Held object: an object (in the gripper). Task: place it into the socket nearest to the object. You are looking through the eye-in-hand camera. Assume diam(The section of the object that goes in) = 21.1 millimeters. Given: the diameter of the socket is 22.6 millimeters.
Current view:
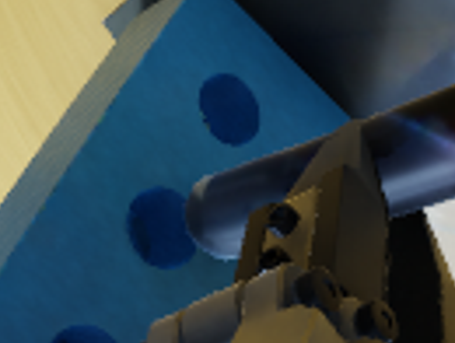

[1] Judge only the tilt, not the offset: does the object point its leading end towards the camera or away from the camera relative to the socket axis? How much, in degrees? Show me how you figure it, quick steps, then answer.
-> If it were straight, the object would be seen about 38° from end-on
It's seen about 43° from end-on
Its back end leans 43 - 38 = 5° away from the camera, so its leading end points towards the camera
So: Towards, 5°
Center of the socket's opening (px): (164, 227)
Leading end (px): (208, 220)
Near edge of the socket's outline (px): (129, 238)
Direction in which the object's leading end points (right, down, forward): [-0.76, 0.35, 0.55]
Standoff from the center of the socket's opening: 19.5 mm
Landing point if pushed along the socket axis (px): (165, 234)
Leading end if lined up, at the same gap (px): (207, 214)
